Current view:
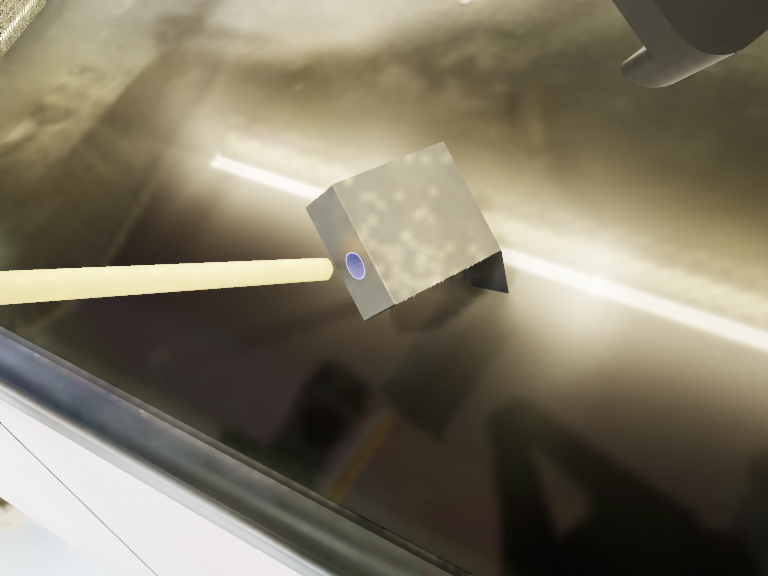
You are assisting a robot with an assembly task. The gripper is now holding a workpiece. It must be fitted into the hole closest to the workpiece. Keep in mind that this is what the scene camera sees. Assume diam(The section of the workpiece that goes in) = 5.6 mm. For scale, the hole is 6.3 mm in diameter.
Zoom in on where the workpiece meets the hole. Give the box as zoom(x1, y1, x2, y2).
zoom(240, 200, 410, 370)
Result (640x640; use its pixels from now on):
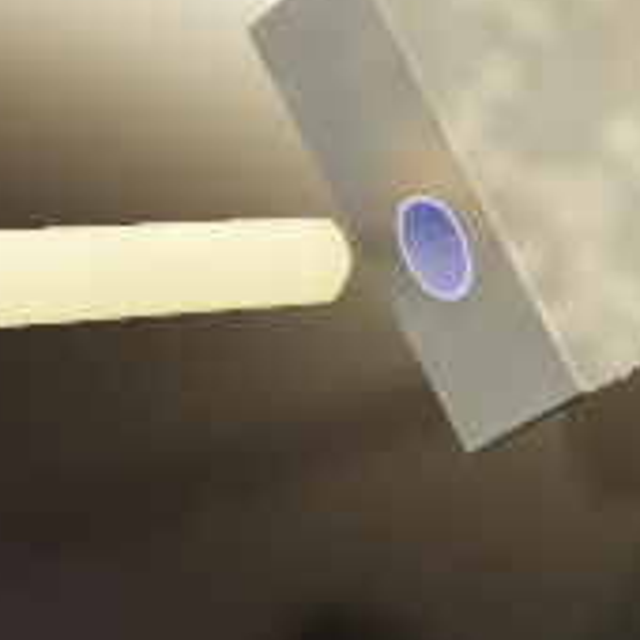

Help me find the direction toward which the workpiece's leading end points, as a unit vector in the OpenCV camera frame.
[0.78, -0.06, 0.62]

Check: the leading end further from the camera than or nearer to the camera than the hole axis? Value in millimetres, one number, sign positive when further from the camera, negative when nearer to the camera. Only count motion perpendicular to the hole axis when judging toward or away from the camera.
7

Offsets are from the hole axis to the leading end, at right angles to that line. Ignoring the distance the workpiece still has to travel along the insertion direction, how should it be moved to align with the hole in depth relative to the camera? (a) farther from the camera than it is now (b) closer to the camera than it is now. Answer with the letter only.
b

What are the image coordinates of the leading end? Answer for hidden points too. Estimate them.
(335, 259)

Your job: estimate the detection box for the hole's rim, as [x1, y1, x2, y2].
[400, 200, 467, 294]

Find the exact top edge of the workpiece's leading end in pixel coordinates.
(327, 218)

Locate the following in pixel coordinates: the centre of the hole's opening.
(434, 247)

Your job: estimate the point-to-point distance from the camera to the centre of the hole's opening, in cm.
21.7 cm

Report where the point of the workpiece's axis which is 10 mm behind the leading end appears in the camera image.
(203, 266)

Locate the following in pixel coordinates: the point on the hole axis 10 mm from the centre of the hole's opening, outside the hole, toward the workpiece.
(312, 304)

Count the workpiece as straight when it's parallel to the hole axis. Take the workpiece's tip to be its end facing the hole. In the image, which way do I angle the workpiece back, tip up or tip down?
Tip up

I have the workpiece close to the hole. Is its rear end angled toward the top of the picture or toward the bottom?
Top

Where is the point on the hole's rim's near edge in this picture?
(460, 235)

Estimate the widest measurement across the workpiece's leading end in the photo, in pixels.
84

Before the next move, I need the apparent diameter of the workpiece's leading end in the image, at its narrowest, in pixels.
48

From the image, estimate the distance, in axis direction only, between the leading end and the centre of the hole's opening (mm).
3
